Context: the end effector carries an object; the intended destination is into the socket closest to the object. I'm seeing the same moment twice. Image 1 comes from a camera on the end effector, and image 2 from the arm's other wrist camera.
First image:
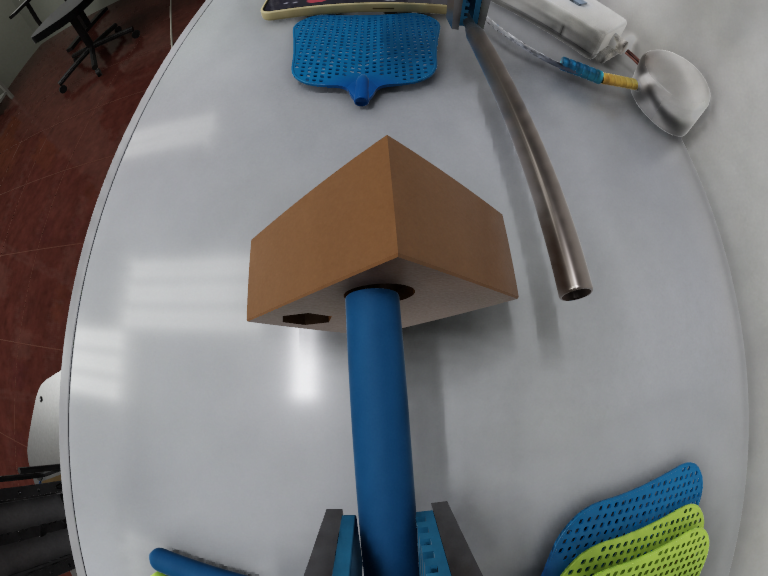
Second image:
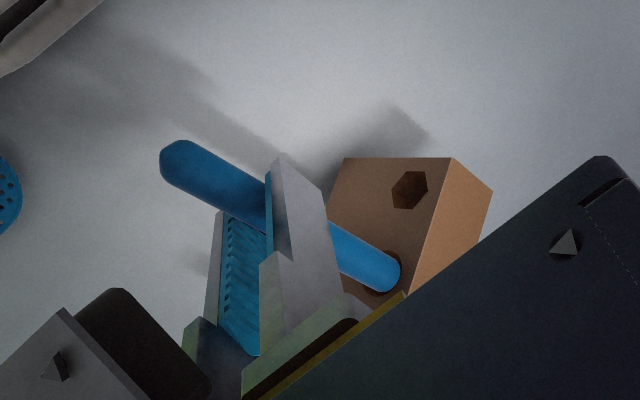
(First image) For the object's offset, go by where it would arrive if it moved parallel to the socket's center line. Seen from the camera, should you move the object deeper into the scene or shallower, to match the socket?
Deeper
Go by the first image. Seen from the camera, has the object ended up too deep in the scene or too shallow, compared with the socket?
Too shallow
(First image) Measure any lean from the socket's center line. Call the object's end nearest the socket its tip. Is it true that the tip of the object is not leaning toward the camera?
Yes
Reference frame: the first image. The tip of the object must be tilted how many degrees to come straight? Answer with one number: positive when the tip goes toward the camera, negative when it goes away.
+2°
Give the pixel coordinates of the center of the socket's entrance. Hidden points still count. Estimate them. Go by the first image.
(379, 294)
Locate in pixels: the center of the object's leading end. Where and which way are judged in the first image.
(372, 296)
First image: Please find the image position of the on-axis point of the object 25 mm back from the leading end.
(379, 407)
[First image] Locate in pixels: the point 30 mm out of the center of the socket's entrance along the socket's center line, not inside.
(388, 423)
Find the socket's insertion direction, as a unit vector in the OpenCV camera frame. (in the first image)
[-0.07, -0.95, 0.29]
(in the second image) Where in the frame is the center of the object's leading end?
(385, 274)
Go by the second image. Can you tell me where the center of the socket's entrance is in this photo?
(381, 273)
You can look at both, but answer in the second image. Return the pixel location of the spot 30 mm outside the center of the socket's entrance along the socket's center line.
(324, 239)
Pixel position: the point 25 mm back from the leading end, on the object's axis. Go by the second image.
(339, 249)
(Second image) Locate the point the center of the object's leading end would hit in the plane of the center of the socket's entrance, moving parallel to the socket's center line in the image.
(387, 276)
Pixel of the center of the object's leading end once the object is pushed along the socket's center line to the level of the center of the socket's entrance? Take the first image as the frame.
(371, 292)
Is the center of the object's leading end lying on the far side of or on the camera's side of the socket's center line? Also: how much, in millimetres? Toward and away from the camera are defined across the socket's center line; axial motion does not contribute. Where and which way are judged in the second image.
3.1 mm to the camera's side
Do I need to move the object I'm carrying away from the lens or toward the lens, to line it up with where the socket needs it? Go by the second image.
I need to move it away from the lens.
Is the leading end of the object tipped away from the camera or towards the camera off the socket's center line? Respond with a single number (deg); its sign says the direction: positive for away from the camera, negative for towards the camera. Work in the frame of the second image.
2
